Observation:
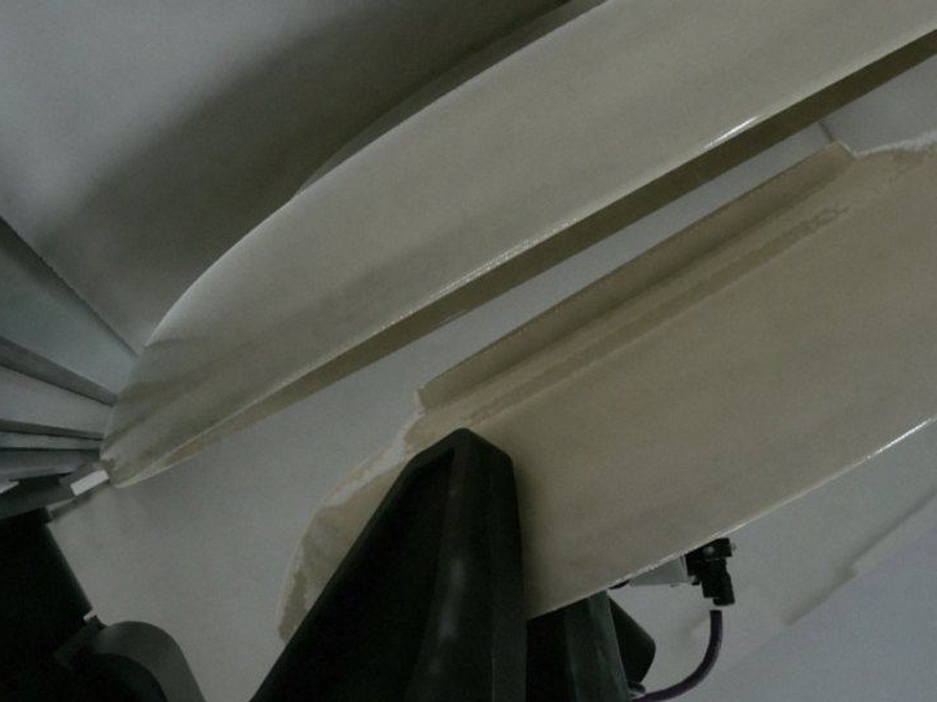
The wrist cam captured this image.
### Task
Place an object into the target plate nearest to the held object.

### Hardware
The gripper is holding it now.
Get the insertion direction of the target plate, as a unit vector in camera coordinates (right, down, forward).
[-0.47, -0.88, -0.03]

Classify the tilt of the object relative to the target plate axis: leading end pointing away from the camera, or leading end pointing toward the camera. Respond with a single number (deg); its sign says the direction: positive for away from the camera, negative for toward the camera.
0

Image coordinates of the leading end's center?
(613, 272)

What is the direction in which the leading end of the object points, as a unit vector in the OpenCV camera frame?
[-0.51, -0.86, -0.01]

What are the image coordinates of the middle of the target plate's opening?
(577, 245)

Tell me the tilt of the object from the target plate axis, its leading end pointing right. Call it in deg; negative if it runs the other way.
-3

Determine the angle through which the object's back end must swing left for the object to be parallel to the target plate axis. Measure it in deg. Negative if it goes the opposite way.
3

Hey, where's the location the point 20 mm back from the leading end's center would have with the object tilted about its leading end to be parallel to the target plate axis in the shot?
(655, 352)

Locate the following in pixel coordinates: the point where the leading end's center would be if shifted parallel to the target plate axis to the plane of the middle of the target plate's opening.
(594, 237)

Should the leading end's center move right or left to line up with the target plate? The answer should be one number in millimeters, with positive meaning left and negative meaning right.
4

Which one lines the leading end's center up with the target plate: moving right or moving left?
Left

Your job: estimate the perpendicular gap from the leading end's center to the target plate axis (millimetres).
16

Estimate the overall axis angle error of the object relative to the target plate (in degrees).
3
